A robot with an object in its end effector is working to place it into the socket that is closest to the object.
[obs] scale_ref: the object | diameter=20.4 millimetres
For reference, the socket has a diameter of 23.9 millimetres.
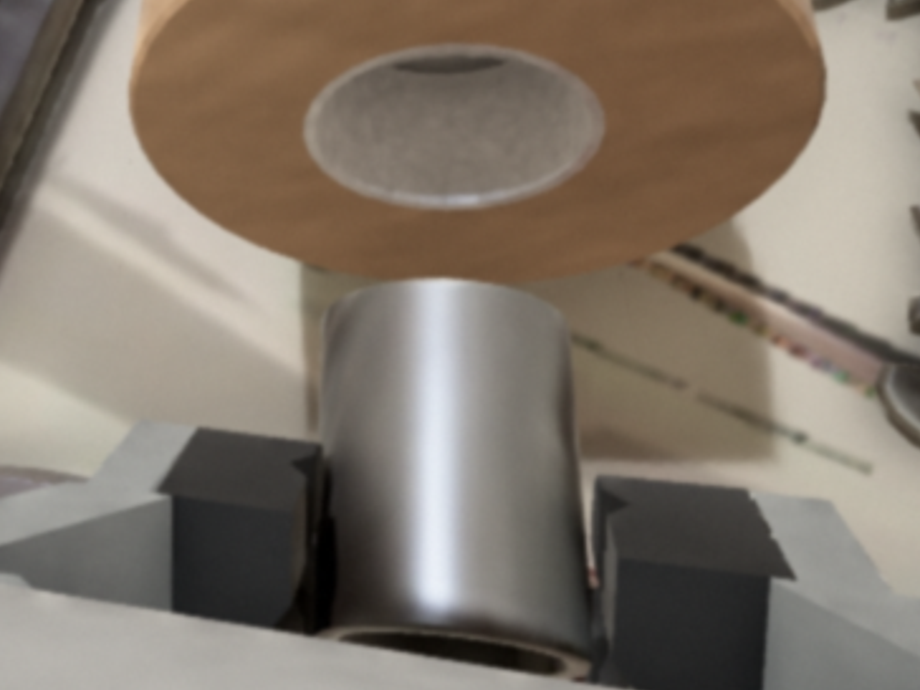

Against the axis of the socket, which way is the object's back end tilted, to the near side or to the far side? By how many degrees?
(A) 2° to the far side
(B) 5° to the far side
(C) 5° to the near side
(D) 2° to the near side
B
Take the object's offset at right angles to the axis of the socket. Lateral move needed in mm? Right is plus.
1 mm
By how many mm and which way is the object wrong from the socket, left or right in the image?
1 mm left
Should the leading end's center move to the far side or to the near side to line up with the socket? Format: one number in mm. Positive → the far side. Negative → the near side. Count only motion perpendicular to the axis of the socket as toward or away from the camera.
-4
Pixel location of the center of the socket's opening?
[448, 134]
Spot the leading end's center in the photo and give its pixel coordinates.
[441, 324]
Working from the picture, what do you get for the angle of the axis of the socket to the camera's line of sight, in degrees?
55°
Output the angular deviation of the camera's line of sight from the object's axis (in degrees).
69°
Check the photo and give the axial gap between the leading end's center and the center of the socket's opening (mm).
17 mm
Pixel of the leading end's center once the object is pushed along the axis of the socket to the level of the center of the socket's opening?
[440, 158]
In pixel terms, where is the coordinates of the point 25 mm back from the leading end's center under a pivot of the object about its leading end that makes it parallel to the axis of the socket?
[444, 628]
